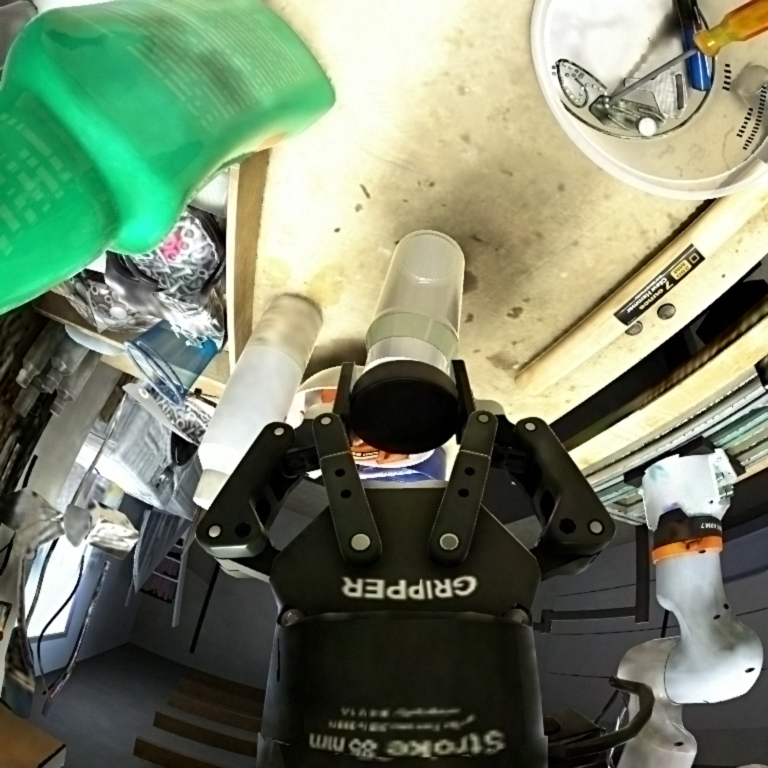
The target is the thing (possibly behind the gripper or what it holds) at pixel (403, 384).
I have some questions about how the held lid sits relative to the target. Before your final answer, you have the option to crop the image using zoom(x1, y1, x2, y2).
zoom(330, 310, 480, 460)
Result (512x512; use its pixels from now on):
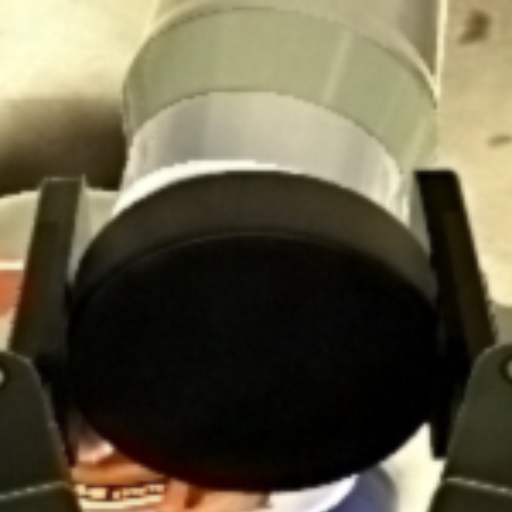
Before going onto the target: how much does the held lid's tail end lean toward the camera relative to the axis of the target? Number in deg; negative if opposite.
+14
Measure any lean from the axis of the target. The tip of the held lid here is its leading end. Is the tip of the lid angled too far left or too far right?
Too far left
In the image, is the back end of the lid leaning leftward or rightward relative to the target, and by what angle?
Rightward, 7°
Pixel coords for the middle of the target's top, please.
(252, 254)
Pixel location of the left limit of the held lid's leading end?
(71, 292)
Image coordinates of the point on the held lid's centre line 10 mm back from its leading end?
(254, 369)
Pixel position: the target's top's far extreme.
(237, 331)
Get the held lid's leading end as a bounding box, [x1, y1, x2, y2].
[72, 167, 441, 437]
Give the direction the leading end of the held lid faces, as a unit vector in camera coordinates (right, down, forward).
[0.06, -0.66, 0.75]
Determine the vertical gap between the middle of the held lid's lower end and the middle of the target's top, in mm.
9.5
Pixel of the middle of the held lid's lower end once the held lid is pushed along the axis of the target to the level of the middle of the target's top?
(267, 258)
